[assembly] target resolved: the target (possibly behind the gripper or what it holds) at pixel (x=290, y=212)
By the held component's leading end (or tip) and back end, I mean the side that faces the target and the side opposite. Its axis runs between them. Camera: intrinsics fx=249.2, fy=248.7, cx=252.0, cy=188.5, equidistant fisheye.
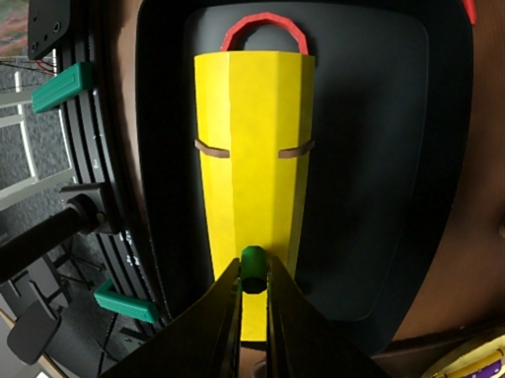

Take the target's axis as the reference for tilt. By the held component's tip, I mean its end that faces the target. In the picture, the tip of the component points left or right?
left

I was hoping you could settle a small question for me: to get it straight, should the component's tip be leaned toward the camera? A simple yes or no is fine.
No

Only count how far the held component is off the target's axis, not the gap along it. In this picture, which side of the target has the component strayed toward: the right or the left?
It has strayed toward the left.

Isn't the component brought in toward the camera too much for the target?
No

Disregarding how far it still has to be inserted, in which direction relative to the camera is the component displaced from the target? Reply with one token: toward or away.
away
